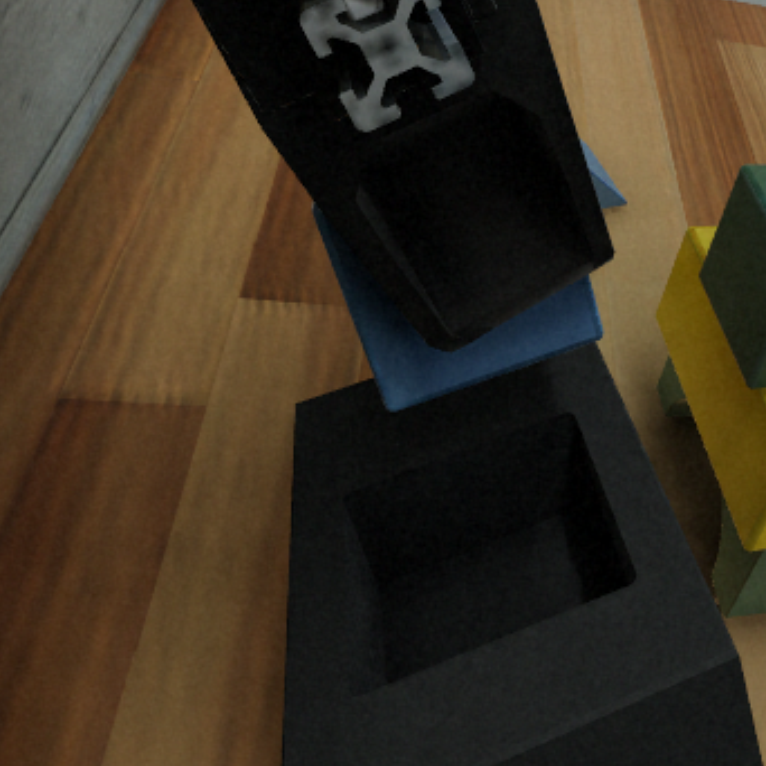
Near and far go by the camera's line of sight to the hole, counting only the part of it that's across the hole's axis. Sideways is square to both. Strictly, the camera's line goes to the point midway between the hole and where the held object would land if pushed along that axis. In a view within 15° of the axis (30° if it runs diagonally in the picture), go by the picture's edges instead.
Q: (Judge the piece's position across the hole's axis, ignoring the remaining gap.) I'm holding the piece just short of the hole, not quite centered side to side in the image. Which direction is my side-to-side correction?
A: Leftward.

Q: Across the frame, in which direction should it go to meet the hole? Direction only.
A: left

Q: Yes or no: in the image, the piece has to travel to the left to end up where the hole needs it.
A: Yes

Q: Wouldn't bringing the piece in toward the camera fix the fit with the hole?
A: Yes

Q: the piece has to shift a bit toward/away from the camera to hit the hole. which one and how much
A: toward, 17.2 mm
